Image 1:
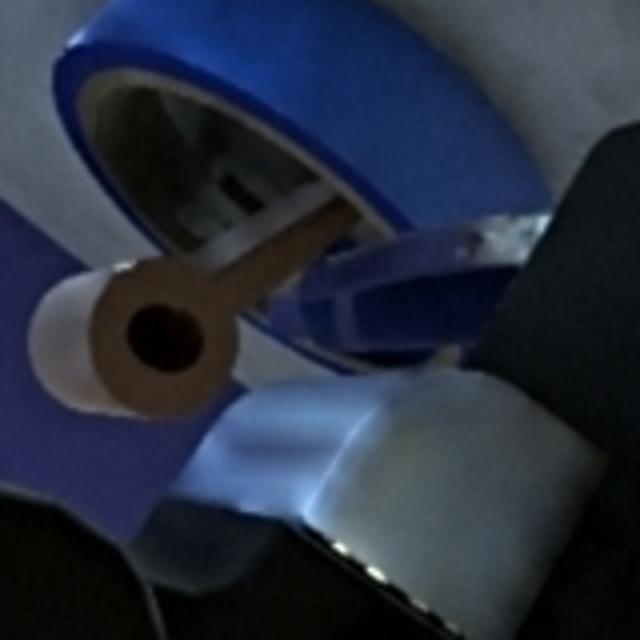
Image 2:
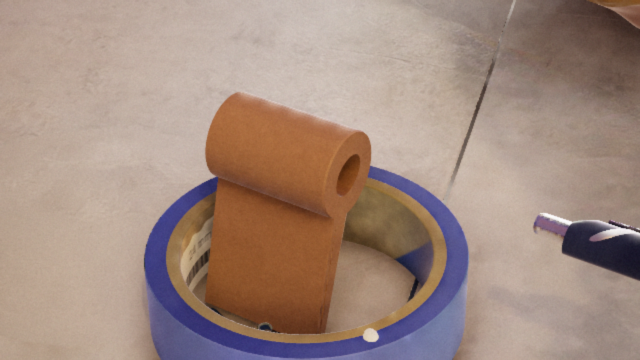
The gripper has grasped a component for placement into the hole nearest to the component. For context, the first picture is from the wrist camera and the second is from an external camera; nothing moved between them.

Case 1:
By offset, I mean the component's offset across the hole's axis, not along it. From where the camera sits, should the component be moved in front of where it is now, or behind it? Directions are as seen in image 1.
behind

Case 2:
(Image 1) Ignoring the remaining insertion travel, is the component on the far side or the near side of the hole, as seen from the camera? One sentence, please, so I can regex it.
It is on the near side.
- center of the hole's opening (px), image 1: (165, 337)
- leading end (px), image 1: (286, 311)
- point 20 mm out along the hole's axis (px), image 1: (212, 334)
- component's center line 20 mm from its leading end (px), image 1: (370, 300)
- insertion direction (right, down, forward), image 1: [-0.52, 0.08, 0.85]
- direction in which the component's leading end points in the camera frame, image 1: [-0.53, 0.10, 0.84]
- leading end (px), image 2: (536, 222)
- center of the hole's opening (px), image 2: (348, 175)
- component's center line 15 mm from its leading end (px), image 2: (588, 240)
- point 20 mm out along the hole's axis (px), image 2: (410, 196)
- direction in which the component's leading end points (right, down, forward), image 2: [-0.85, -0.31, 0.43]
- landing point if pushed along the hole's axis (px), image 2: (357, 161)
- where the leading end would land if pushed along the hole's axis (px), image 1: (135, 327)

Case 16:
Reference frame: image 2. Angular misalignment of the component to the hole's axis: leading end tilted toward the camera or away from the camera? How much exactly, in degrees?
1° toward
